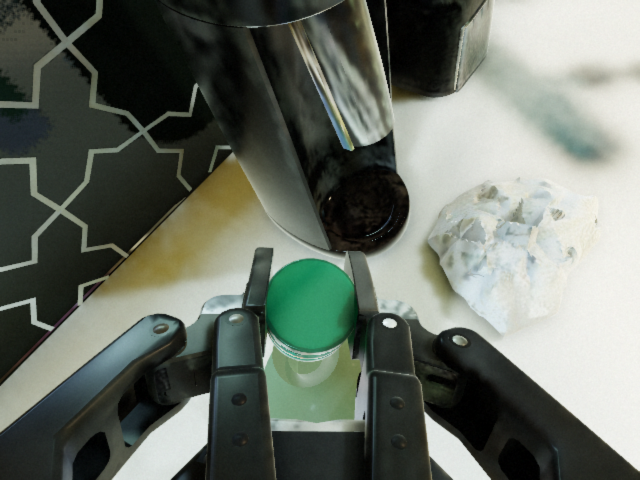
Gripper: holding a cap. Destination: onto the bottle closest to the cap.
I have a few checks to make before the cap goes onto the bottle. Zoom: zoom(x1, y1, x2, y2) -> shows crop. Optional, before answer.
zoom(200, 210, 430, 440)
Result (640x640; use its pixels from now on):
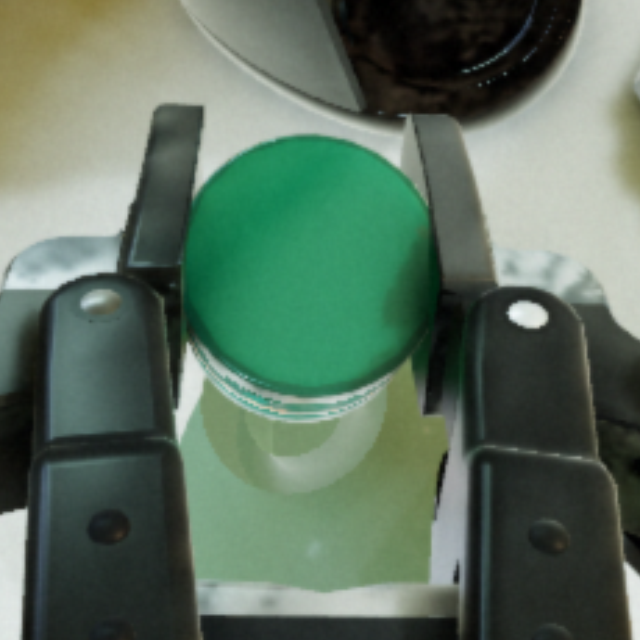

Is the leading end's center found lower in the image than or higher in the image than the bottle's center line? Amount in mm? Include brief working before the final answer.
Leading end at (299, 303), bottle at (293, 393)
Gap along the axis ≈ 4.4 mm
Pushed straight on, it lands at (306, 312)
Its miss has a component of 80.8 px up in the image
Scale that way ≈ 7.39 px/mm
Offset = 80.8 / 7.39 = 10.9 mm
Final answer: Higher, 10.9 mm

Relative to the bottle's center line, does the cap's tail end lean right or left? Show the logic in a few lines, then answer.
Leading end at (299, 303)
20 mm back along its center line: (309, 264)
If it were straight, that would be at (265, 254)
The difference has a component of 42.9 px right
At about 8.33 px/mm, that's 42.9 / 8.33 = 5.2 mm
Its tail end leans asin(5.2 / 20) = 15° that way, so its leading end points left
Final answer: Right

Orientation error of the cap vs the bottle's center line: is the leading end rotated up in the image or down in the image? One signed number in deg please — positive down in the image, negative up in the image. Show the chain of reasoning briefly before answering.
Leading end at (299, 303)
20 mm back along its center line: (309, 264)
If it were straight, that would be at (265, 254)
The difference has a component of 11.1 px down in the image
At about 8.14 px/mm, that's 11.1 / 8.14 = 1.4 mm
Its tail end leans asin(1.4 / 20) = 4° that way, so its leading end points up in the image
Final answer: -4

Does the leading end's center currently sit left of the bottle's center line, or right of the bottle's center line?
Right

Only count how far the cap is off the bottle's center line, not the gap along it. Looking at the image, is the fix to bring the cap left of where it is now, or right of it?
The fix is to bring it left.
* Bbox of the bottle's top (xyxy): [202, 301, 386, 493]
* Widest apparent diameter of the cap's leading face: 233 px
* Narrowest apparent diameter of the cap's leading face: 229 px
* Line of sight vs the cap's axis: 13°
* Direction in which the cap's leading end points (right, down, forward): [-0.08, 0.40, 0.91]
